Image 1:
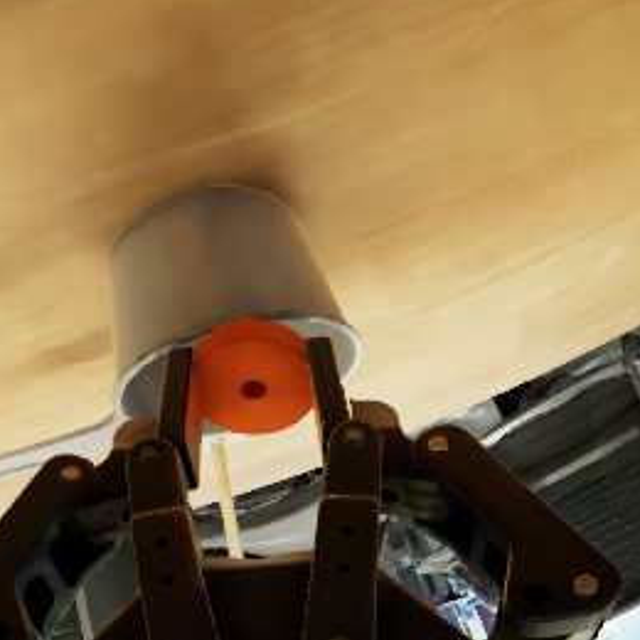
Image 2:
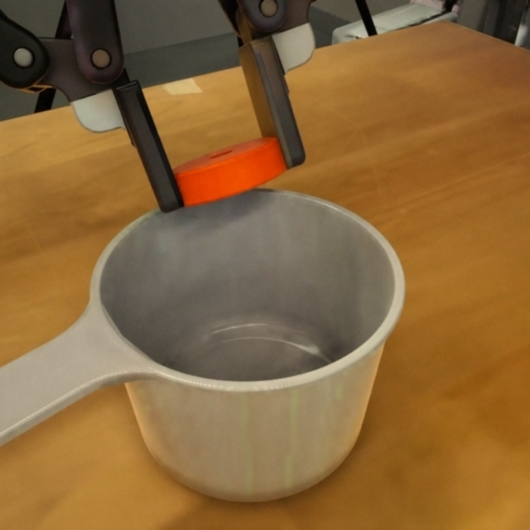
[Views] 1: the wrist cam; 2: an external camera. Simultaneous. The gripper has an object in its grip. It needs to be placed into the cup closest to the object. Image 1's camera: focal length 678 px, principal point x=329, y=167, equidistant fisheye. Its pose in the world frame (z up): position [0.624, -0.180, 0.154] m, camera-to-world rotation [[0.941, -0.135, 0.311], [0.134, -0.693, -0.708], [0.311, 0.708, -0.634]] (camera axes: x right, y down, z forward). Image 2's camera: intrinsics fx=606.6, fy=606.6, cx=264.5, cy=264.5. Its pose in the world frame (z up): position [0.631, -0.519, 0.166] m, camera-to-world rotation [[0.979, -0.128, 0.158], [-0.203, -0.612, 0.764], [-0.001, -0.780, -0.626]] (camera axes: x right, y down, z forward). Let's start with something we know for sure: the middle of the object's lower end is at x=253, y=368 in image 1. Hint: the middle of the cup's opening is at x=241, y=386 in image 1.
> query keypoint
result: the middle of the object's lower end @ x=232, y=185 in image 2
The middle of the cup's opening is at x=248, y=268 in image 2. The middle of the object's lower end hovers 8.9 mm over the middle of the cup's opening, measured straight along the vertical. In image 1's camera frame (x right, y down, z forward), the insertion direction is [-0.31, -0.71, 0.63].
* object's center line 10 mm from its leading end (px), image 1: x=254, y=391
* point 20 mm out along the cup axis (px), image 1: x=256, y=440
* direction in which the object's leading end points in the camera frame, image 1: [-0.11, -0.39, 0.92]
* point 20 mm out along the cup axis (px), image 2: x=246, y=208
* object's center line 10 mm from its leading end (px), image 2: x=221, y=154
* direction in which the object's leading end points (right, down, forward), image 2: [0.31, 0.91, 0.29]
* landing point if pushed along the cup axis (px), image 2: x=233, y=209
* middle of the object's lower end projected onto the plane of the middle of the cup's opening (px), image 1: x=246, y=343

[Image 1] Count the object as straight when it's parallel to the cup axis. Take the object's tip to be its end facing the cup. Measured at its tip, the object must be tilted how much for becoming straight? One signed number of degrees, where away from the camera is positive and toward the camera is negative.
-25.6°

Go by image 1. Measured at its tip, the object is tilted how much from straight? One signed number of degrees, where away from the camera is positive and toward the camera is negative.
+25.6°

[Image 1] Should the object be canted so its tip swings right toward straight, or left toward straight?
Left

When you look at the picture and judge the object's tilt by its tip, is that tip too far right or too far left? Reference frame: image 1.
The tip is too far right.

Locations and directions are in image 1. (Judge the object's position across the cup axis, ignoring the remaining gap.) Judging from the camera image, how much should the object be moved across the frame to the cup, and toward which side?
5 mm toward the left

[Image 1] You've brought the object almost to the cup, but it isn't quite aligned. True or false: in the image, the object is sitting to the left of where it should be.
False

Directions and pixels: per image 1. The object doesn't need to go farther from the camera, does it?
Yes, it does.

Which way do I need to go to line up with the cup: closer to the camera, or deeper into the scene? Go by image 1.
Deeper into the scene.

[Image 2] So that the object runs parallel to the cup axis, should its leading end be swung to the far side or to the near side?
far side

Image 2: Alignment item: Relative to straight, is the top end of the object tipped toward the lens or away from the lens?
The top end is tipped 21.8° away from the lens.
